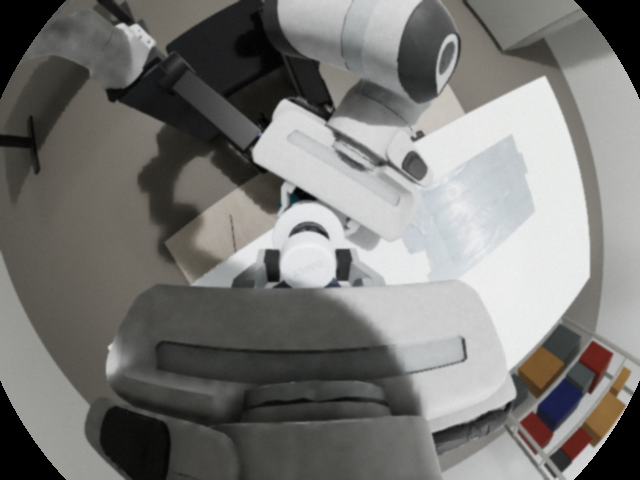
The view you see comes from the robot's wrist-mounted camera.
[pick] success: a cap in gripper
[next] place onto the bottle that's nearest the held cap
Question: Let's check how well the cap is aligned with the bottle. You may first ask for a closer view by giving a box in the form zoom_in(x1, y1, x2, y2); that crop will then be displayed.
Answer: zoom_in(270, 180, 380, 290)
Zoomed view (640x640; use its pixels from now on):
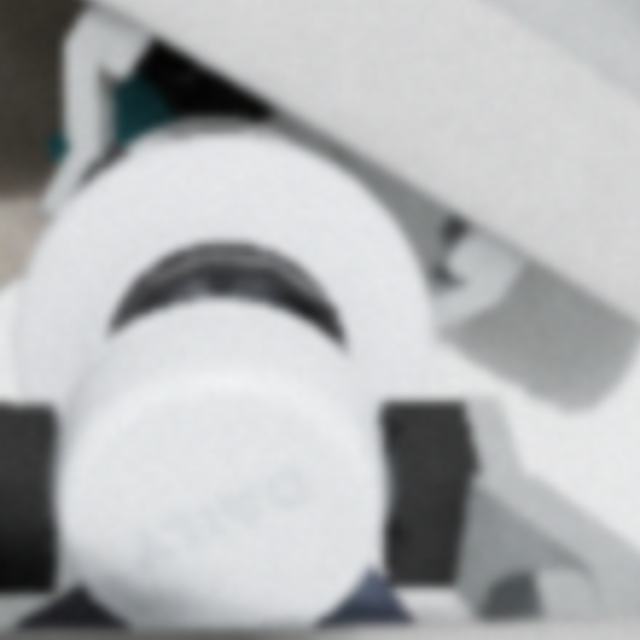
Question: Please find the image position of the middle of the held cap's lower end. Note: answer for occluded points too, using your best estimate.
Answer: [218, 445]
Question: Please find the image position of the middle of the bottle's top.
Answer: [228, 388]
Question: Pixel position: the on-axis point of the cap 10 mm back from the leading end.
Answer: [220, 485]
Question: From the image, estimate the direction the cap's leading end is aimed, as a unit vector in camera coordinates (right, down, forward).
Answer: [-0.06, -0.42, 0.91]
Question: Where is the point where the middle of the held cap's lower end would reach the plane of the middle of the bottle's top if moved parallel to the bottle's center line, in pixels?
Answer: [217, 422]
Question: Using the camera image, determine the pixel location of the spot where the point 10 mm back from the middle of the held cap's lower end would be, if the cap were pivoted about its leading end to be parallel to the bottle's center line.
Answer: [220, 466]
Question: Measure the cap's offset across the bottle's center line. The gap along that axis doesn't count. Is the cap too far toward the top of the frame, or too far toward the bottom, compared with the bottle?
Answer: Too far toward the bottom
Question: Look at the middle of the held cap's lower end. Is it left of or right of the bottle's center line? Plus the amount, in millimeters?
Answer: 1.6 mm left
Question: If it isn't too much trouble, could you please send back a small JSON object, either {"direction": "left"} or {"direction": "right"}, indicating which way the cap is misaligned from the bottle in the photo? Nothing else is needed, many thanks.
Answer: {"direction": "left"}
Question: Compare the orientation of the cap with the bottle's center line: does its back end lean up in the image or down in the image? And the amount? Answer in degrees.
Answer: 14° down
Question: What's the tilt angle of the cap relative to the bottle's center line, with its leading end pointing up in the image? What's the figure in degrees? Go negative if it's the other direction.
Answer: 14
